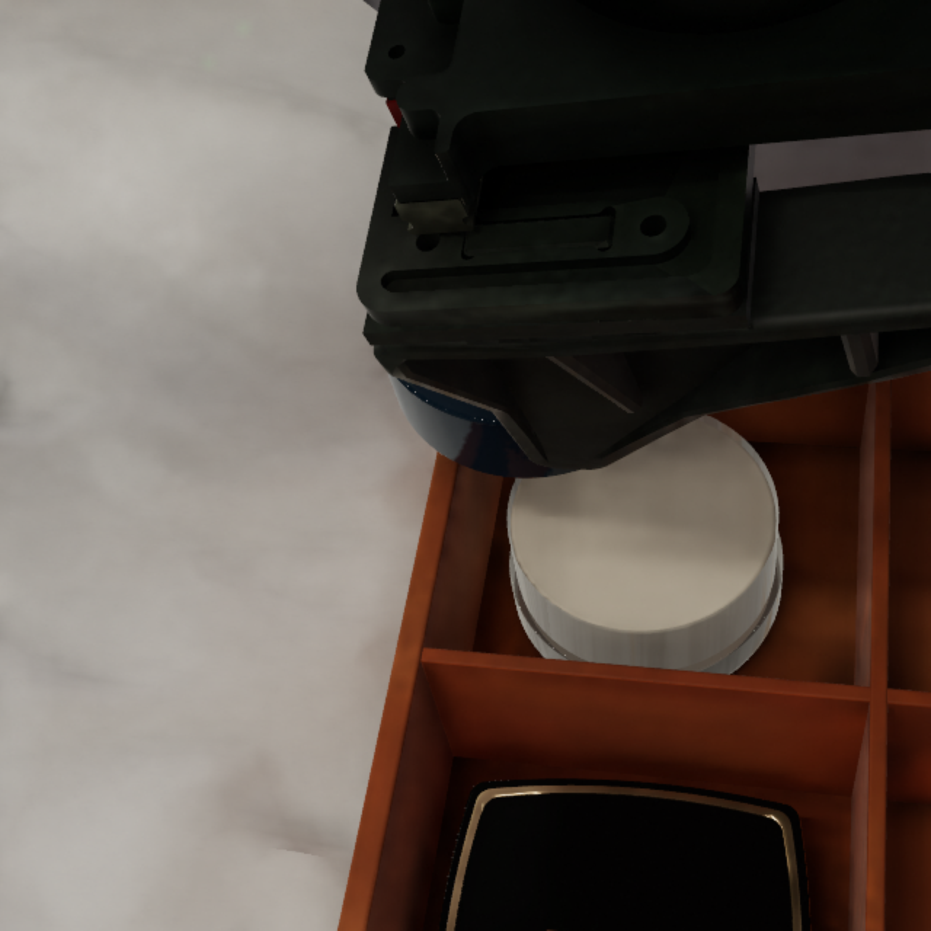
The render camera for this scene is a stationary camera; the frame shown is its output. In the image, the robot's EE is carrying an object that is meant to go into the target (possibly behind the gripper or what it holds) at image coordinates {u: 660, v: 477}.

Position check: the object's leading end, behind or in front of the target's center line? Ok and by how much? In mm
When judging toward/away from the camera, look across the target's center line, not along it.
25 mm behind
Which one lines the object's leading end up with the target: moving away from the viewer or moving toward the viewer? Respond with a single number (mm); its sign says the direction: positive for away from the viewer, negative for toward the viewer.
-25
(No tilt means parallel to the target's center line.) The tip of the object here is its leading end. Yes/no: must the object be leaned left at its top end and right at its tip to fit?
no
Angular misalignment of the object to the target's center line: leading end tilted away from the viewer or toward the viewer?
Away
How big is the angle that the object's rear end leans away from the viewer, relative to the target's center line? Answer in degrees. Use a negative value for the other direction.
-4
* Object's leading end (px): [536, 349]
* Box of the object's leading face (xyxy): [392, 232, 685, 478]
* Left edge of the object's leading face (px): [391, 368]
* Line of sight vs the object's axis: 35°
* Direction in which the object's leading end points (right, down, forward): [0.16, 0.49, 0.85]
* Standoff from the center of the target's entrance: 13 mm
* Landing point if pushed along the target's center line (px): [542, 388]
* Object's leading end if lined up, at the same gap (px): [658, 440]
